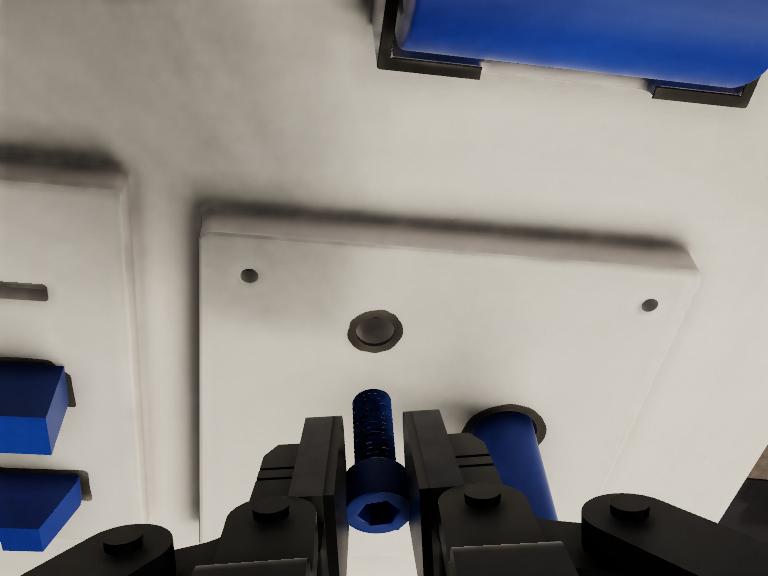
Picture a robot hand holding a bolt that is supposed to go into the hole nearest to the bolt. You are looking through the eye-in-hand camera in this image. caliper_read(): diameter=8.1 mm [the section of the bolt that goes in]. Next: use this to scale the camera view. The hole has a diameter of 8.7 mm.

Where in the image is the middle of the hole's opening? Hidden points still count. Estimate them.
(375, 331)
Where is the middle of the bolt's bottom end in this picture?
(371, 401)
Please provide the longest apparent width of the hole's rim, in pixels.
39 px
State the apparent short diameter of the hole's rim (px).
29 px
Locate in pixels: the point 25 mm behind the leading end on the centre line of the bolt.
(377, 498)
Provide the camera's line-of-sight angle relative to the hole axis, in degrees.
42 degrees
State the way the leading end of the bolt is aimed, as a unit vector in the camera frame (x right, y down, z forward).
[-0.06, -0.62, 0.78]
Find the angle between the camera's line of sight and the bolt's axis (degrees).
46 degrees
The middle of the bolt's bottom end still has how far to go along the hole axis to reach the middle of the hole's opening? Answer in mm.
19.9 mm
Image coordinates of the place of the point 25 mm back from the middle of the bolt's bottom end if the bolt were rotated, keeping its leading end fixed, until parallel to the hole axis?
(377, 498)
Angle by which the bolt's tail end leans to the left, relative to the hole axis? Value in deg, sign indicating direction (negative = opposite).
0
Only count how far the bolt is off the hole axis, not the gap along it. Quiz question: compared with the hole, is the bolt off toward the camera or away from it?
Away from it
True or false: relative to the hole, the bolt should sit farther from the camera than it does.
False
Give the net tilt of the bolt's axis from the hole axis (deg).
0 degrees
